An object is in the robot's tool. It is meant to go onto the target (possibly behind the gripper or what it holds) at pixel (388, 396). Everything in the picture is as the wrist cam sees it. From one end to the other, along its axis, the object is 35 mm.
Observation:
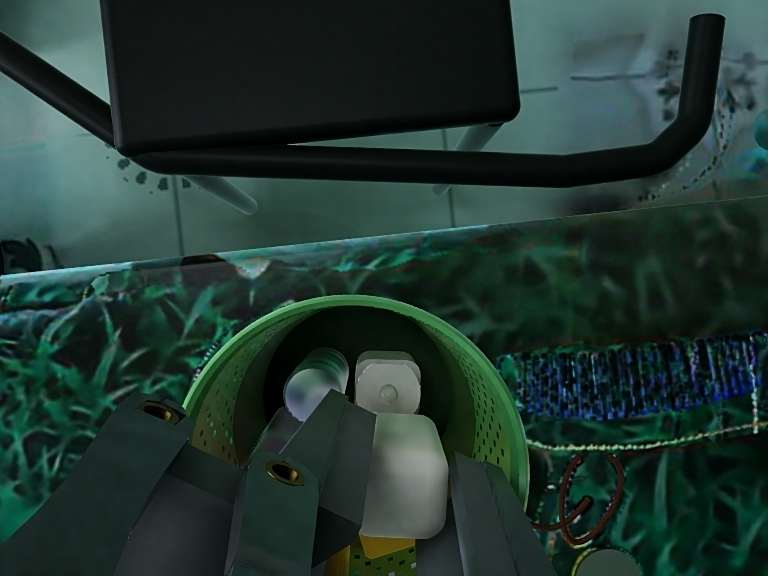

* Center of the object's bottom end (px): (395, 450)
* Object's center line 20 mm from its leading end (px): (396, 474)
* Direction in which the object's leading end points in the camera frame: [0.00, -0.04, 1.00]
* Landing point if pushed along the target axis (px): (391, 426)
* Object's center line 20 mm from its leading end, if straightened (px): (398, 471)
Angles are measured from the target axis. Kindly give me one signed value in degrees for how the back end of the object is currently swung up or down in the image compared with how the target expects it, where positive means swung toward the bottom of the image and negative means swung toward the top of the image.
+2°
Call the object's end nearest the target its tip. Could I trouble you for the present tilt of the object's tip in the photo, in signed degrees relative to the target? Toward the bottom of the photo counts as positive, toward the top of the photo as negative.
-2°
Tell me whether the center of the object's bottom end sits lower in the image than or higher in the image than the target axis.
Lower
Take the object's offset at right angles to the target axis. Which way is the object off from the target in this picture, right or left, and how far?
Right, 0.8 mm
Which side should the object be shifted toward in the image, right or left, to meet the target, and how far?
Left, 0.8 mm
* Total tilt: 2°
